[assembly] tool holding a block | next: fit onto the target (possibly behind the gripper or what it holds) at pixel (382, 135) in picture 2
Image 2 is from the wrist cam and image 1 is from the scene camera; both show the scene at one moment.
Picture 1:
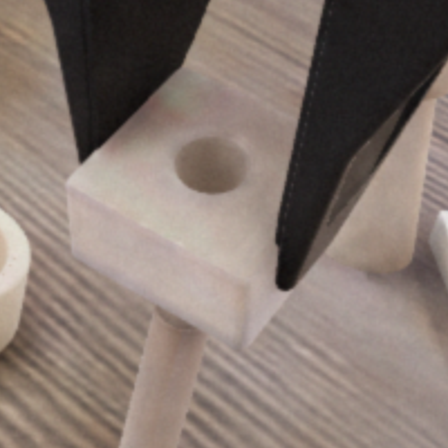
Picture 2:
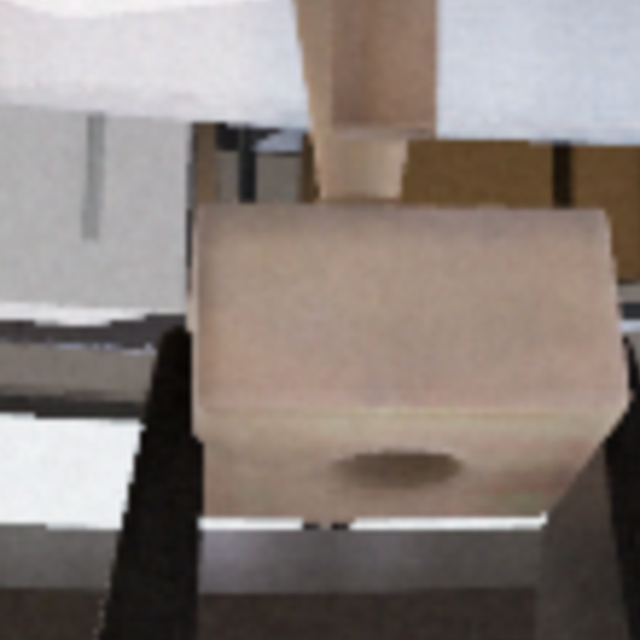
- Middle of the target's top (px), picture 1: [184, 311]
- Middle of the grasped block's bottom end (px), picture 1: [209, 237]
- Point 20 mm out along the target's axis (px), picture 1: [214, 198]
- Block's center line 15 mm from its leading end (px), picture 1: [210, 167]
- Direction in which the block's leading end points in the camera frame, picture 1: [-0.02, 0.67, 0.74]
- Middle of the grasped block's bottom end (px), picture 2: [383, 283]
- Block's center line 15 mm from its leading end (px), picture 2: [394, 463]
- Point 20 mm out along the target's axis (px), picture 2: [380, 391]
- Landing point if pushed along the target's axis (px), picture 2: [384, 141]
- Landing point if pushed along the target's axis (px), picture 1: [192, 300]

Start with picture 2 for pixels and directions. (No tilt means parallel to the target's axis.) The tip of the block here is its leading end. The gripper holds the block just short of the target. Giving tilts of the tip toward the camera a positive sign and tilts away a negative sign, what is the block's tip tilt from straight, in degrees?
-20.1°

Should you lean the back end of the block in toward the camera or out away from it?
away

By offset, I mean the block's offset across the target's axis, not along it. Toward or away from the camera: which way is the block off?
Away from the camera

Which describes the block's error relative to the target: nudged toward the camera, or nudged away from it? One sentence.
It's nudged away from the camera.

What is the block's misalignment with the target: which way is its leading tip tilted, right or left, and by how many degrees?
Left, 3.2 degrees

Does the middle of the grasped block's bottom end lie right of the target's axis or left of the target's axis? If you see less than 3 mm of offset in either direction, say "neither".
neither
